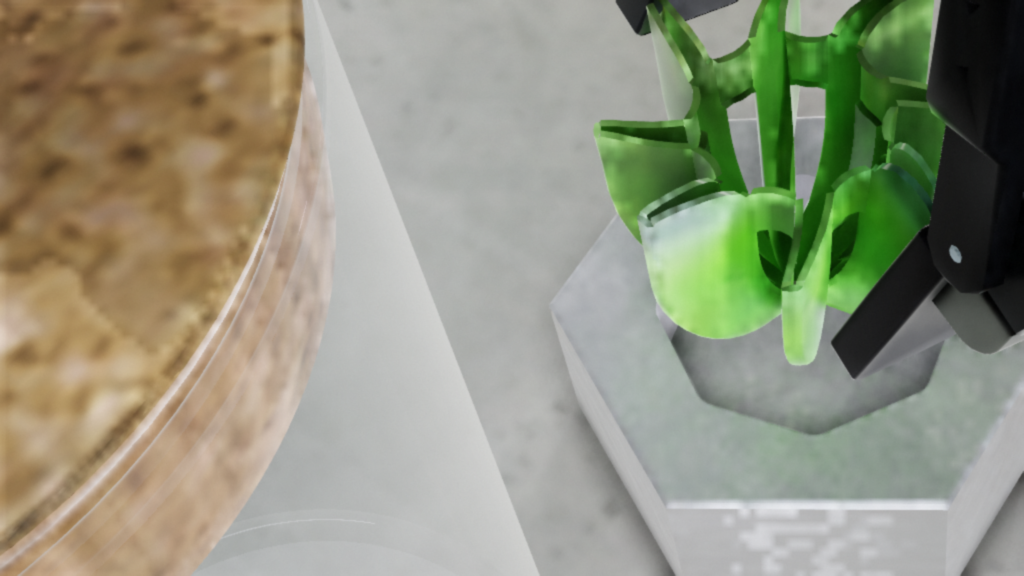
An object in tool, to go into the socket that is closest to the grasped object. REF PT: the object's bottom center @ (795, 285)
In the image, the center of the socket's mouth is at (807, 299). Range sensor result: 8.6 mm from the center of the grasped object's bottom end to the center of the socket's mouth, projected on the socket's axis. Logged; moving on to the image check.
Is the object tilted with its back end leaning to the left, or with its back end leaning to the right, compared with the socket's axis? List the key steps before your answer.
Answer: Bottom at (795, 285)
50 mm back along its center line: (789, 102)
If it were straight, that would be at (779, 111)
The difference has a component of 11.2 px to the right
At about 6.82 px/mm, that's 11.2 / 6.82 = 1.6 mm
Its back end leans asin(1.6 / 50) = 2° that way, so its bottom points to the left
Answer: Right
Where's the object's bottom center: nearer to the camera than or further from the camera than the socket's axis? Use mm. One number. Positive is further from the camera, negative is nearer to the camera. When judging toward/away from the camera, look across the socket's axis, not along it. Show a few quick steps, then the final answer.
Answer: Bottom at (795, 285), socket at (807, 299)
Gap along the axis ≈ 8.6 mm
Pushed straight in, it lands at (798, 310)
Its miss has a component of 10.2 px nearer to the camera
Scale that way ≈ 4.97 px/mm
Offset = 10.2 / 4.97 = 2.1 mm
Answer: -2.1
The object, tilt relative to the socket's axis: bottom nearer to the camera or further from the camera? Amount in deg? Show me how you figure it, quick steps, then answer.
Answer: Bottom at (795, 285)
50 mm back along its center line: (789, 102)
If it were straight, that would be at (779, 111)
The difference has a component of 7.4 px further from the camera
At about 5.46 px/mm, that's 7.4 / 5.46 = 1.4 mm
Its back end leans asin(1.4 / 50) = 2° that way, so its bottom points nearer to the camera
Answer: 2° nearer
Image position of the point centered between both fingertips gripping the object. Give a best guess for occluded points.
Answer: (771, 181)
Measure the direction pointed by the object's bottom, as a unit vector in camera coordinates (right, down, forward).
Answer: [0.14, 0.54, 0.83]
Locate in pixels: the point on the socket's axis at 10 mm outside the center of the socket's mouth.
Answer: (804, 269)
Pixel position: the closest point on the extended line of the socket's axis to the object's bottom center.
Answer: (804, 273)
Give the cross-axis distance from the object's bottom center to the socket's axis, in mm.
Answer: 2.7
